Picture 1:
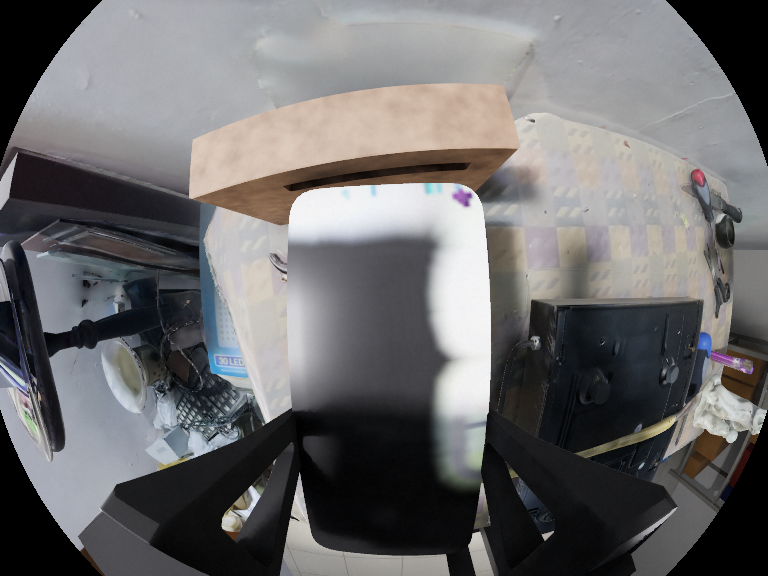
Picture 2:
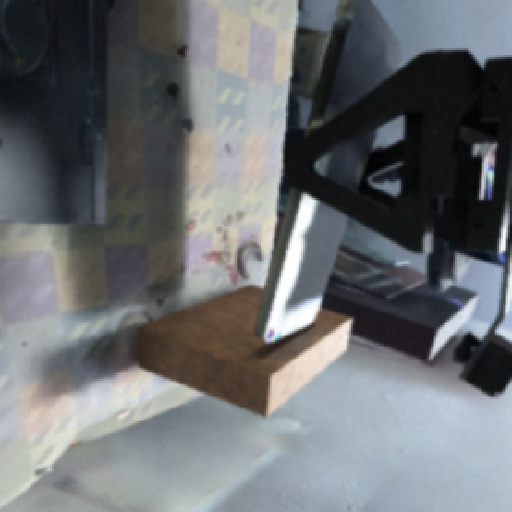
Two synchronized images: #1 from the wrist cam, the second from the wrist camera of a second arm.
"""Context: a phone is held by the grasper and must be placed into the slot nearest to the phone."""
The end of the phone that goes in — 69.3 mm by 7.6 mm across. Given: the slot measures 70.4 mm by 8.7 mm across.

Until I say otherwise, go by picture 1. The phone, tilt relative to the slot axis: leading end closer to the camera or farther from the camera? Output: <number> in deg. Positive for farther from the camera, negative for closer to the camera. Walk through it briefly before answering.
If it were straight, the phone would be seen about 74° from end-on
It's seen about 66° from end-on
Its tail end leans 74 - 66 = 8° closer to the camera, so its leading end points farther from the camera
Final answer: +8
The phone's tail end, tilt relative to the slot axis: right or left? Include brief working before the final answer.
Leading end at (384, 187)
50 mm back along its center line: (387, 327)
If it were straight, that would be at (399, 323)
The difference has a component of 12.0 px left
At about 2.85 px/mm, that's 12.0 / 2.85 = 4.2 mm
Its tail end leans asin(4.2 / 50) = 5° that way, so its leading end points right
Final answer: left
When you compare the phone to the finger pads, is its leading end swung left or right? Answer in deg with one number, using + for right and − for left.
-1
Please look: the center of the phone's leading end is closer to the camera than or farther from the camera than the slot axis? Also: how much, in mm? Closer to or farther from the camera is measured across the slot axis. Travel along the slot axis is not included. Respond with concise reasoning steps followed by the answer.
Picture 1: leading end at (384, 187), slot at (375, 173)
Picture 2: leading end at (285, 330), slot at (285, 338)
Let g be the gap along the axis, d the offset away from picture 1's camera, and s the offset to the right in picture 1
s ≈ 2.7 mm
In picture 1 it looks 5.5 mm out along the axis: 0.94 g + 0.33 d = 5.5
In picture 2 it looks -0.8 mm across the axis (right is positive): -0.89 d - 0.47 s = -0.8
Solving: g = 6.0 mm, d = -0.5 mm
Final answer: closer, 0.5 mm
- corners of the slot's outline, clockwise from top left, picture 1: (282, 186), (471, 162), (466, 169), (290, 191)
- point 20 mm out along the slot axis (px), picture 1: (381, 225)
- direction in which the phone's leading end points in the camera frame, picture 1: [-0.02, -1.00, 0.06]
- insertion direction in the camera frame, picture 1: [-0.11, -0.99, -0.07]
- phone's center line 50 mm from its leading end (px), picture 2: (309, 250)
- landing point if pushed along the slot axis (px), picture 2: (284, 339)
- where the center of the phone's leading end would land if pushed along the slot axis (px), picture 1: (382, 172)
